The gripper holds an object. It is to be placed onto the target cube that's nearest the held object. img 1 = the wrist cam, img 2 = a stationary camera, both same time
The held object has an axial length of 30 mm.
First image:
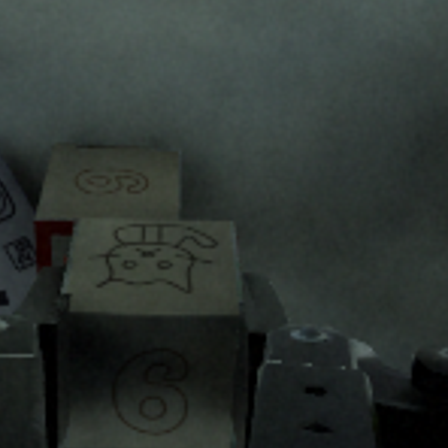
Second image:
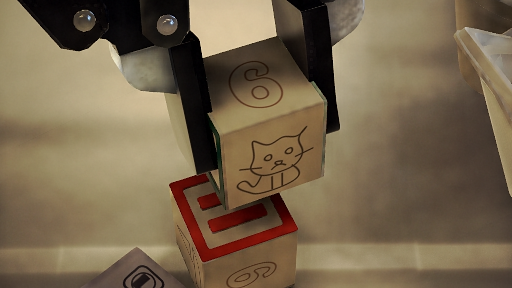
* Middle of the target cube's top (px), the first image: [106, 282]
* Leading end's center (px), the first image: [154, 284]
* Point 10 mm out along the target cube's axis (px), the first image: [103, 313]
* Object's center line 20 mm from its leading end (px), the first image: [151, 348]
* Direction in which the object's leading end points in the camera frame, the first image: [0.02, -0.49, 0.87]
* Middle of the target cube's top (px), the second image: [232, 205]
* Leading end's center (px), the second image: [254, 158]
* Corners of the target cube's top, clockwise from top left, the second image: [167, 182], [259, 153], [299, 229], [202, 263]
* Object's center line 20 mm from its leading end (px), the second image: [252, 109]
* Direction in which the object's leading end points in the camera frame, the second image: [0.03, 0.68, 0.73]
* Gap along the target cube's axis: 8.9 mm
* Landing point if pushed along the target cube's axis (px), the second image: [255, 177]
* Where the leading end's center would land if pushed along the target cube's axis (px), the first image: [155, 257]

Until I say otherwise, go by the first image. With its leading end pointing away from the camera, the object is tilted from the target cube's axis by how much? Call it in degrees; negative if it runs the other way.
4

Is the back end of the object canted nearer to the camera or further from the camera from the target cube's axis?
Nearer

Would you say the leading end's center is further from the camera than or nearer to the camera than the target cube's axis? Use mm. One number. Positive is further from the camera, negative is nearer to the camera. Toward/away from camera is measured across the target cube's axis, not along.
-7.5

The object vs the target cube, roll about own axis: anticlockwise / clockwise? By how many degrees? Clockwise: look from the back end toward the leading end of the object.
1 deg anticlockwise

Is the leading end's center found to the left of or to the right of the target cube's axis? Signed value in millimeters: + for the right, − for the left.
9.5

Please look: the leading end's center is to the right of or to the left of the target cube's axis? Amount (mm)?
9.5 mm right

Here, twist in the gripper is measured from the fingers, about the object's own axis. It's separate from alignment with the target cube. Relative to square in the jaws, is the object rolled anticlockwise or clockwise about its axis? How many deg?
1 deg anticlockwise

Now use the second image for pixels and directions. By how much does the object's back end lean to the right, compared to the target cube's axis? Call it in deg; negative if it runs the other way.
-1

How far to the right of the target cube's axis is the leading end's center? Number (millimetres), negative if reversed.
6.9
